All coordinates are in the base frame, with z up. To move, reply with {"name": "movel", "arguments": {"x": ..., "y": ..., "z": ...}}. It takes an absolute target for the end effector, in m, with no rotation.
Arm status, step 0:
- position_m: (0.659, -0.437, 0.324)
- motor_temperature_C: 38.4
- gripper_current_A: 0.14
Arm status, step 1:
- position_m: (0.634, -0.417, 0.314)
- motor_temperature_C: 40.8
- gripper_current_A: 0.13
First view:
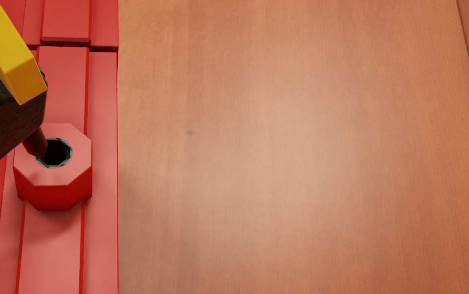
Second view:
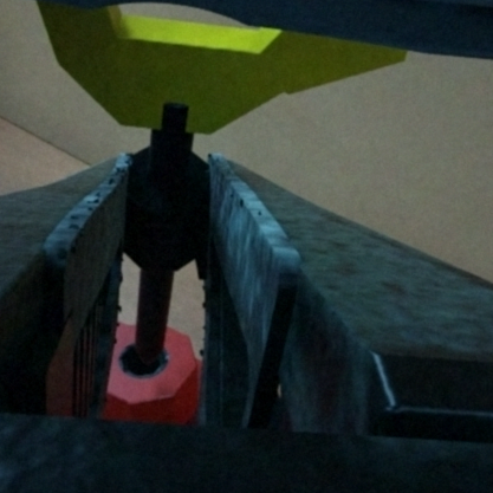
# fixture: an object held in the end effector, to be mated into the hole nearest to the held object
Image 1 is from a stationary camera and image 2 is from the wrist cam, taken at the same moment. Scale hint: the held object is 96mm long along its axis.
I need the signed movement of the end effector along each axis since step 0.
(-0.025, 0.020, -0.010)
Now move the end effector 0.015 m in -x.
{"name": "movel", "arguments": {"x": 0.619, "y": -0.417, "z": 0.314}}
